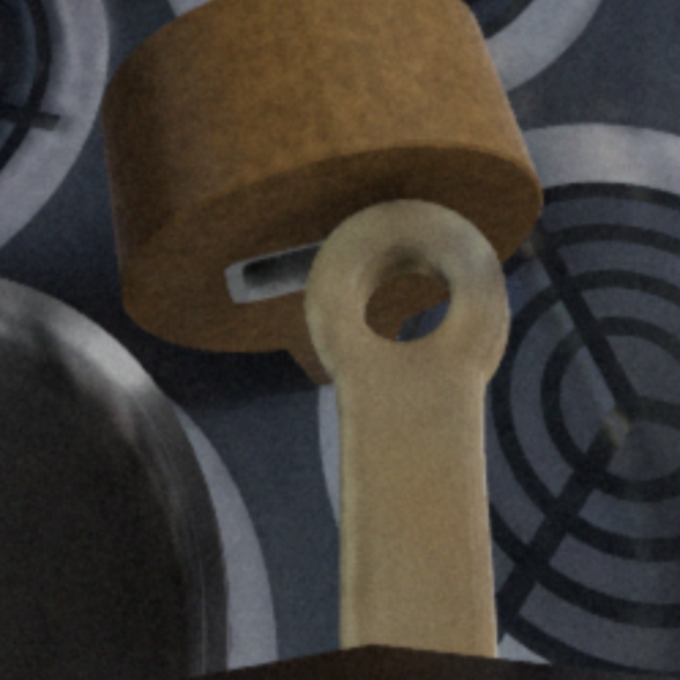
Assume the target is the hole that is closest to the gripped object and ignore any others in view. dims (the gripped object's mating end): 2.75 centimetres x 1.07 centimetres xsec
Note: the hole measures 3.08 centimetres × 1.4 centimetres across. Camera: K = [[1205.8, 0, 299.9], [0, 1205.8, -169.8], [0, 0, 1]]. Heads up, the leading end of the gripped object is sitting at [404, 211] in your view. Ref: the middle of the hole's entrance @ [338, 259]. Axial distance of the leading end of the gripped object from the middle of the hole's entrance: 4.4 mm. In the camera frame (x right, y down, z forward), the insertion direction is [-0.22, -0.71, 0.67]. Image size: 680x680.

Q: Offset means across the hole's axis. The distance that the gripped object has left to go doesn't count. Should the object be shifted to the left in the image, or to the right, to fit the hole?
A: It should be shifted to the left.

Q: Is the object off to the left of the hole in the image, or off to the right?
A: It's off to the right.

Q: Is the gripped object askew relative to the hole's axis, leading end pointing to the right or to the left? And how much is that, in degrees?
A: Right, 14 deg

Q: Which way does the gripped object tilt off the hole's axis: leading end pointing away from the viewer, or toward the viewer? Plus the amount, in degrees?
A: Away, 3 deg

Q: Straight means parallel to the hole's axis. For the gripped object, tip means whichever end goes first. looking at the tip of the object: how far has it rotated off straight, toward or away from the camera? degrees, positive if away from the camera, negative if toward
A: +3°

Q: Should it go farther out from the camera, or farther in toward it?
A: Farther out from the camera, 20.2 mm.

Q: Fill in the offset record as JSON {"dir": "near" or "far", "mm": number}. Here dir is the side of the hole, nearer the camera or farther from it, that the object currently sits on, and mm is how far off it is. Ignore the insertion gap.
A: {"dir": "near", "mm": 20.2}

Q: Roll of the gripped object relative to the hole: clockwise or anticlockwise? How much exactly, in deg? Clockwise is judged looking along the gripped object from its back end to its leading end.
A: Anticlockwise, 7 deg

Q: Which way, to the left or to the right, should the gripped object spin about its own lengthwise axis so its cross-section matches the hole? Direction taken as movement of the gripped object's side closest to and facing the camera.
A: Right
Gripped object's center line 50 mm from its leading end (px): [417, 613]
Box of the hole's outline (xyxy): [242, 221, 431, 296]
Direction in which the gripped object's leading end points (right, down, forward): [0.03, -0.72, 0.69]
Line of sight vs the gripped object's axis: 64 deg
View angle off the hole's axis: 67 deg
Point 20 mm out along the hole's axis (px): [370, 386]
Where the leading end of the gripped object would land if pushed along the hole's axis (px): [396, 183]
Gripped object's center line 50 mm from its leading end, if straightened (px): [522, 602]
